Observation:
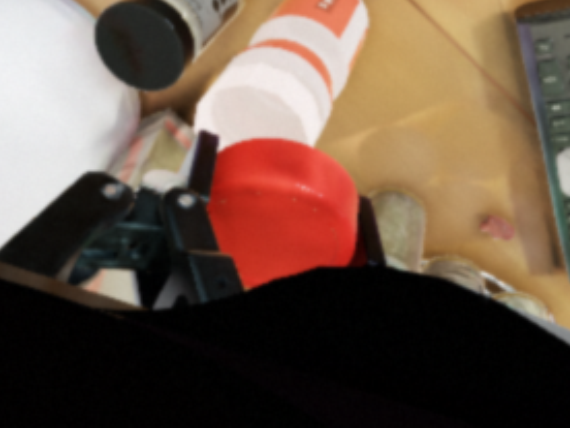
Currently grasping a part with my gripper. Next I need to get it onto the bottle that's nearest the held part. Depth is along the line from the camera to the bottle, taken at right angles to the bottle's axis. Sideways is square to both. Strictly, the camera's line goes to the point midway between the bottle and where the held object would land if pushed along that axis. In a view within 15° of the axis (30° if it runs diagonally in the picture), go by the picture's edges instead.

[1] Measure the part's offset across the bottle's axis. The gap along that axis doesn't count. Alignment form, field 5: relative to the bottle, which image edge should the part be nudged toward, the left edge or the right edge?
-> Left edge
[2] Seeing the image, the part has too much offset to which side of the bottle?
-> The right
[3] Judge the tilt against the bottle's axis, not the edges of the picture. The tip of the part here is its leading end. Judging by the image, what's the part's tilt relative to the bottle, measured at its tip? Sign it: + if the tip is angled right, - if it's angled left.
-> -9.8°
